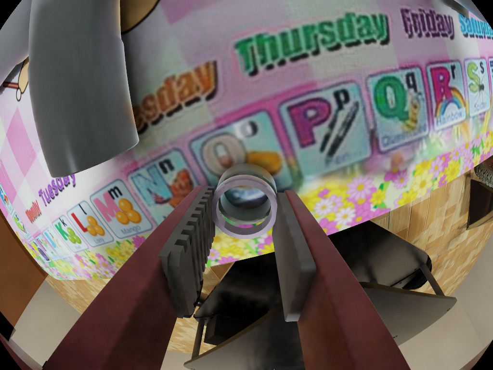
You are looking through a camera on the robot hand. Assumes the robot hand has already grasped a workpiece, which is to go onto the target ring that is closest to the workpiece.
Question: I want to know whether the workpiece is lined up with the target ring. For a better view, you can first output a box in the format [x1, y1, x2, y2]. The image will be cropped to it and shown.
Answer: [160, 110, 290, 240]
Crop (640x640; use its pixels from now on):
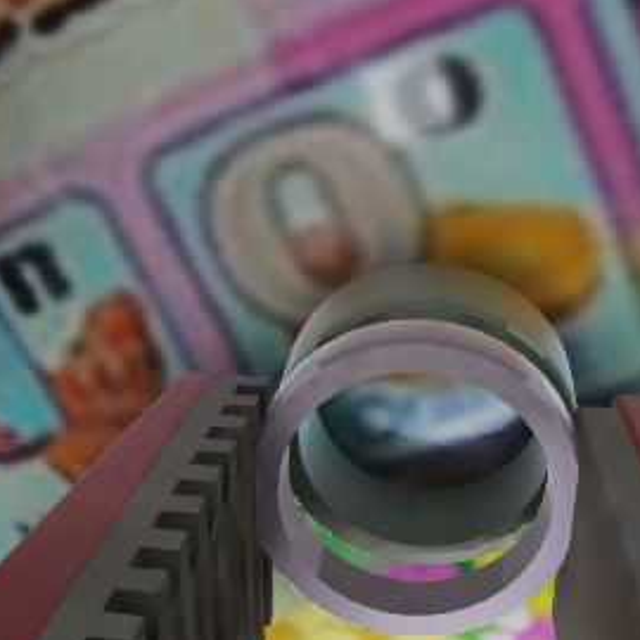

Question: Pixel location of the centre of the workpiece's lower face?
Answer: (417, 471)

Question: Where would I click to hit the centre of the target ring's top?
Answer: (424, 446)

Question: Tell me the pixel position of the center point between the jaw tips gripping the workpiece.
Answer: (416, 506)

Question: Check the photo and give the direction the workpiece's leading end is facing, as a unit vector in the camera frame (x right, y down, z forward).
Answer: [0.03, -0.35, 0.94]

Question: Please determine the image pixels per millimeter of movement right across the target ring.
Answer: 12.8

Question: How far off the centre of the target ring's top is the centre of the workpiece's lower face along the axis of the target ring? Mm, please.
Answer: 4.1 mm

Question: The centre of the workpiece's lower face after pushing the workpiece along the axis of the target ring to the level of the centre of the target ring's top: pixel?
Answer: (420, 442)

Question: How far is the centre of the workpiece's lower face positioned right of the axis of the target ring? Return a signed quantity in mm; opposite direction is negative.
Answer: -0.4

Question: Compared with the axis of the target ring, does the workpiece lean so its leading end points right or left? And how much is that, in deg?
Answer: 0°

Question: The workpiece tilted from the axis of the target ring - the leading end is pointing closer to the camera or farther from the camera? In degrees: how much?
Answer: farther, 7°

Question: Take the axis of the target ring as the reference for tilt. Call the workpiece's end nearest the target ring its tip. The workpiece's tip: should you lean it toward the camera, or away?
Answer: toward

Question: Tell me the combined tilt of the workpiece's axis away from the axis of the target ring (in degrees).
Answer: 7°
